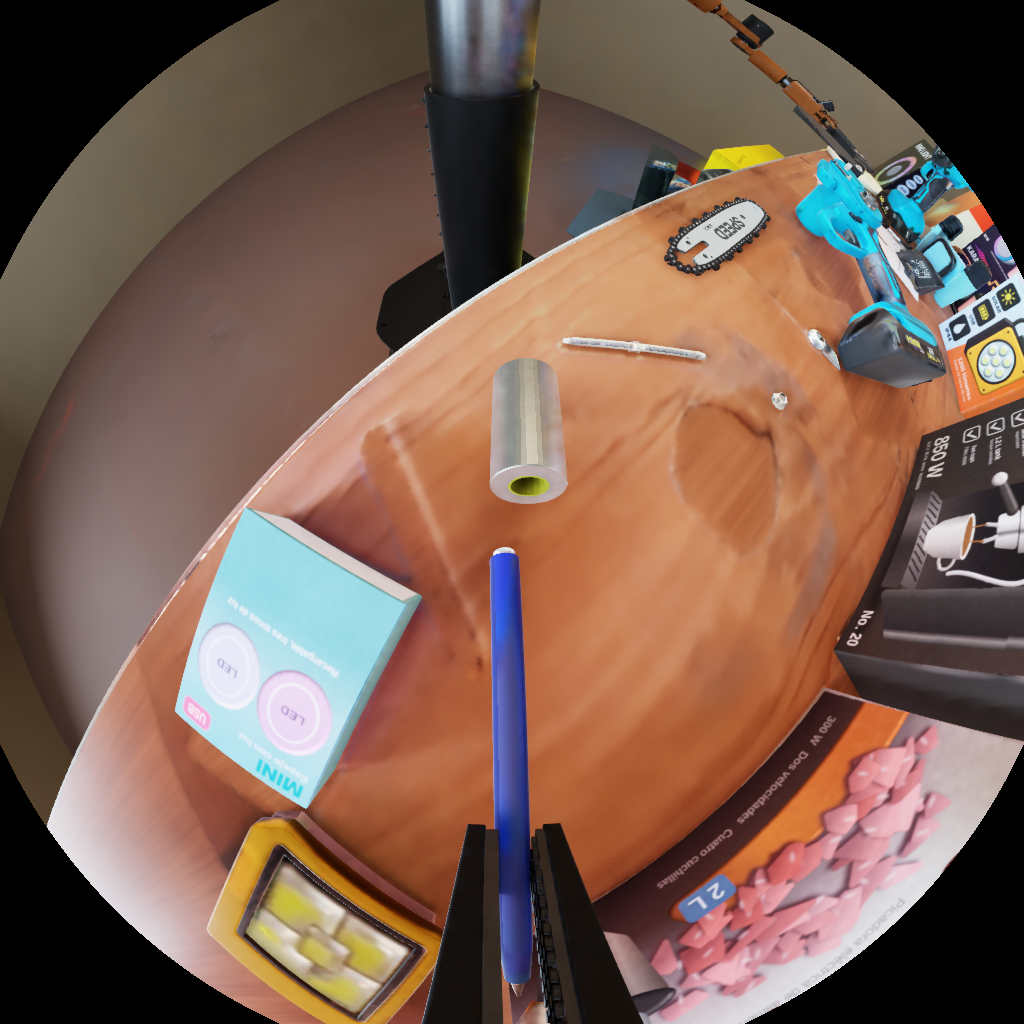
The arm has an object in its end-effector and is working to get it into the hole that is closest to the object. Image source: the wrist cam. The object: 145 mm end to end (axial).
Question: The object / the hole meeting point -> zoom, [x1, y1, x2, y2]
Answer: [410, 440, 630, 660]
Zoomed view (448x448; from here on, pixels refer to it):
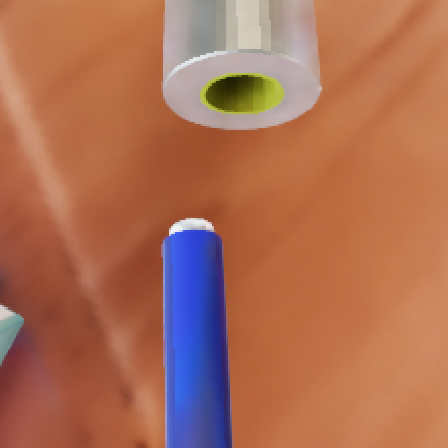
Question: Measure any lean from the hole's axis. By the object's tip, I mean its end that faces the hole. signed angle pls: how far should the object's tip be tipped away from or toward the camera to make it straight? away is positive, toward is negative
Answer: -7°
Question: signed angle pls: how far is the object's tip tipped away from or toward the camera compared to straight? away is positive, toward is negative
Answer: +7°
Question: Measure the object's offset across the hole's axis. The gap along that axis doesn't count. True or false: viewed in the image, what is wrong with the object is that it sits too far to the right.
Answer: False
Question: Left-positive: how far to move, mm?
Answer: -8.5 mm
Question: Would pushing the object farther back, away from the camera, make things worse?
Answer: No
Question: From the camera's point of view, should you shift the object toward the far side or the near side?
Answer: The far side
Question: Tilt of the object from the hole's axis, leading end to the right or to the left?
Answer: Left
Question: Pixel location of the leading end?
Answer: (192, 228)
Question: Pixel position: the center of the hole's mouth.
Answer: (241, 94)
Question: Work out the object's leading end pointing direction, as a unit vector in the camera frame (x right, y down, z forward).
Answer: [-0.03, -0.84, 0.55]
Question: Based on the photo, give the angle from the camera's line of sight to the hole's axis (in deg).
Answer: 60°
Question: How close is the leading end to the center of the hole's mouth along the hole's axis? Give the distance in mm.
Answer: 26.2 mm
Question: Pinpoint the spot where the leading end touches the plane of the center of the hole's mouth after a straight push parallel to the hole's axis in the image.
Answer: (192, 83)
